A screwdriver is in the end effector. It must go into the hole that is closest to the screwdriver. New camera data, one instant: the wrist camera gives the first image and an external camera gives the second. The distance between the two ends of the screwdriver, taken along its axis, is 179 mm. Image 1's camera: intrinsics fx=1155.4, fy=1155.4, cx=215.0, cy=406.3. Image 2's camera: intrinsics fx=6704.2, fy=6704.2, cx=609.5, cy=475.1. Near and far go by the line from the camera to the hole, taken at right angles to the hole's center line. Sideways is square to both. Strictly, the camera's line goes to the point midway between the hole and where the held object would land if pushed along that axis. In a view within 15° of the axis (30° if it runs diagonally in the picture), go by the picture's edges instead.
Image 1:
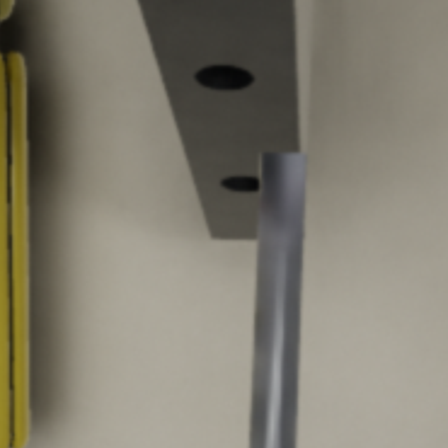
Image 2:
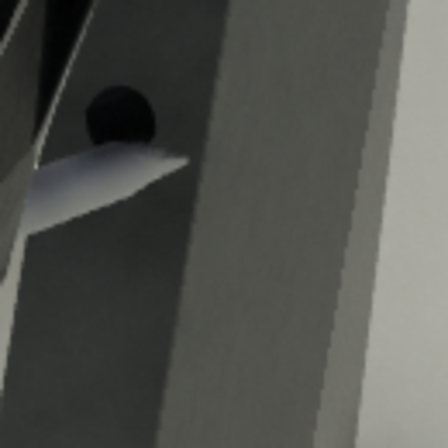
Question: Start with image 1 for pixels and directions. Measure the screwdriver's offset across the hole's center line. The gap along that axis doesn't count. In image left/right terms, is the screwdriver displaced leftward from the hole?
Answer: No
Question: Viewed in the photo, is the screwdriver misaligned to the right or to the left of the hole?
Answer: Right
